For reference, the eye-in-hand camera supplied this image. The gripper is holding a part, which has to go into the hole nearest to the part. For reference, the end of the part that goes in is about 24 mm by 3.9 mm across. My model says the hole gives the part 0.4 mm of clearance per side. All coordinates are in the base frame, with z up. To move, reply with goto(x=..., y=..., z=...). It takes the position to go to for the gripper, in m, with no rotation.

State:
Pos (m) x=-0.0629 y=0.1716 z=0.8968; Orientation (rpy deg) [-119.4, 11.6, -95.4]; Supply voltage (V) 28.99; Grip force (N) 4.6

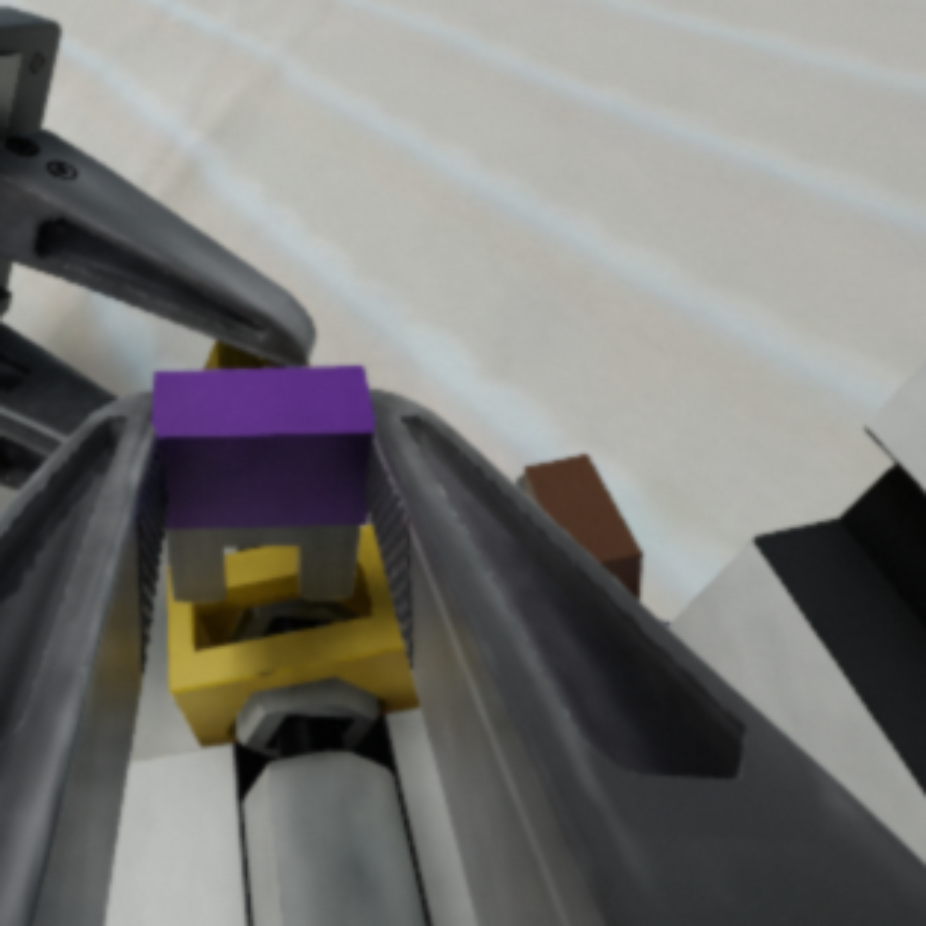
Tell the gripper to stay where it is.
goto(x=-0.0629, y=0.1716, z=0.8968)
